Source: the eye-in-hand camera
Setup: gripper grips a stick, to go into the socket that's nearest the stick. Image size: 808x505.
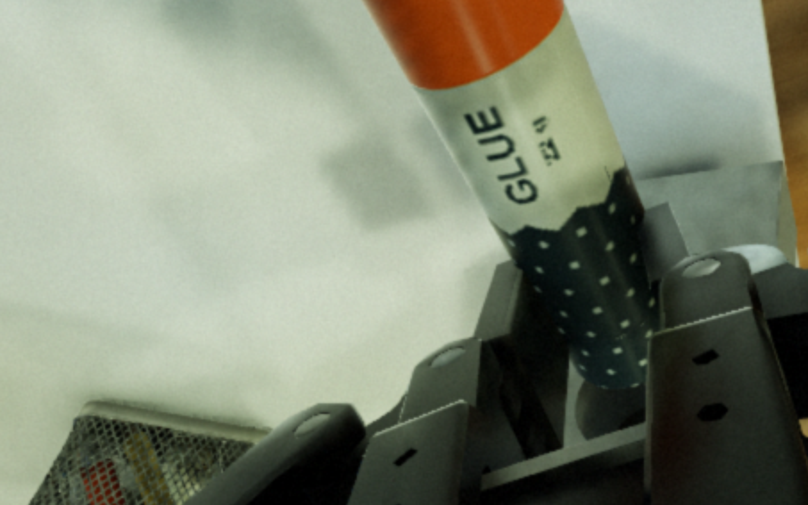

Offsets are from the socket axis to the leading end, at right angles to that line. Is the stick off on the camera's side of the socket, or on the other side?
the camera's side
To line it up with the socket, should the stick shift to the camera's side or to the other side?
the other side
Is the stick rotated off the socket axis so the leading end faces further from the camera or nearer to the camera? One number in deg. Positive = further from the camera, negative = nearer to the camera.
-1
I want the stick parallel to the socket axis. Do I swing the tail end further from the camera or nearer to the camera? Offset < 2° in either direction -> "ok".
ok
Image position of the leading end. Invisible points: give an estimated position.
(628, 340)
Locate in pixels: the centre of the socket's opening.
(636, 397)
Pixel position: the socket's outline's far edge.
(615, 353)
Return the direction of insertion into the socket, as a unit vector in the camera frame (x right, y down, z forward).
[0.35, 0.65, 0.67]
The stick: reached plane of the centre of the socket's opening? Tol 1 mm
No
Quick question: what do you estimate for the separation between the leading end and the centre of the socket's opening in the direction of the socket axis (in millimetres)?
24.5 mm
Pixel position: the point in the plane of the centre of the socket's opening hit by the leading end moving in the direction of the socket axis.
(659, 403)
